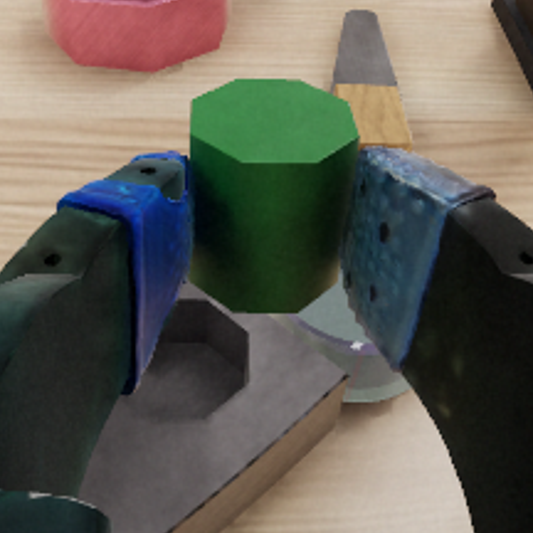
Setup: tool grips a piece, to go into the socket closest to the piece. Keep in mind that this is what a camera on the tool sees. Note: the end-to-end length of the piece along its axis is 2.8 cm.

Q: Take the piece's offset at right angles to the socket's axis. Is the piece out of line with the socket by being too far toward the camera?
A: Yes
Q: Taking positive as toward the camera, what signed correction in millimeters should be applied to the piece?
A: -2 mm
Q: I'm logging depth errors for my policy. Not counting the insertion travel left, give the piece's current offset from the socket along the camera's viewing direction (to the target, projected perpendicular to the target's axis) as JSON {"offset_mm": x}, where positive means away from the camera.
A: {"offset_mm": -2}
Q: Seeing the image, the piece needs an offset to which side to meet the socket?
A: The left
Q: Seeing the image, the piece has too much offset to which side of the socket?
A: The right
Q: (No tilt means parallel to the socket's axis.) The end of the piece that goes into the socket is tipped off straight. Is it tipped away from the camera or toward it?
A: toward
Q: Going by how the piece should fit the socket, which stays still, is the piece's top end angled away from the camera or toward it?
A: The top end is angled 7 degrees away from the camera.
